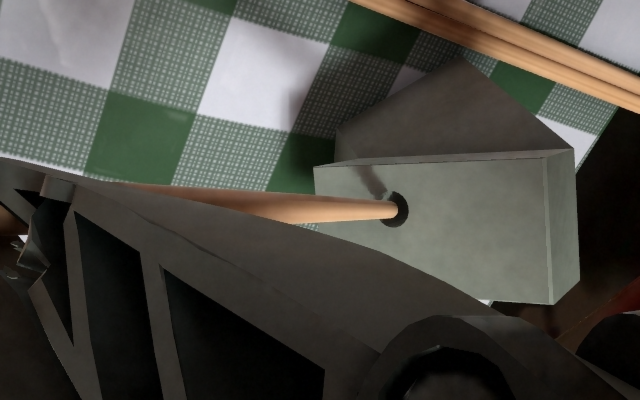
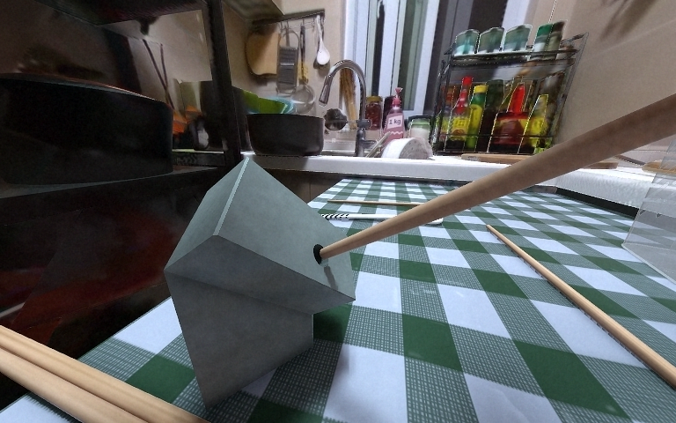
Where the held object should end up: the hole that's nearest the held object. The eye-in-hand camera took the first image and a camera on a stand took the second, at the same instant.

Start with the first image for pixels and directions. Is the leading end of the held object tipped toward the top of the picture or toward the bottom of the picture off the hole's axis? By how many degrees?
down, 6.4°
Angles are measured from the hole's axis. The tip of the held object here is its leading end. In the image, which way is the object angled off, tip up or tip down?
Tip down
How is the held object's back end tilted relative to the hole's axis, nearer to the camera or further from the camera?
nearer
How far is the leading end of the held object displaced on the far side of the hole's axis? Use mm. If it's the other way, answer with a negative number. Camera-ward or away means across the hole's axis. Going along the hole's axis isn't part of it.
-0.2
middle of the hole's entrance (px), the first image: (391, 209)
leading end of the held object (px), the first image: (391, 209)
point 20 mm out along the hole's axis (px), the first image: (352, 222)
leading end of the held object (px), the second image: (322, 254)
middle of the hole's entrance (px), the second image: (321, 255)
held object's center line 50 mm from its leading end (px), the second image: (454, 202)
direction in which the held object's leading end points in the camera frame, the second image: [-0.73, 0.39, 0.56]
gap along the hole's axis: 0.8 mm
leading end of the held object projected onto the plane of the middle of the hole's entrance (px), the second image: (320, 255)
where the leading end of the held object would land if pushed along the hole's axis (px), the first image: (392, 209)
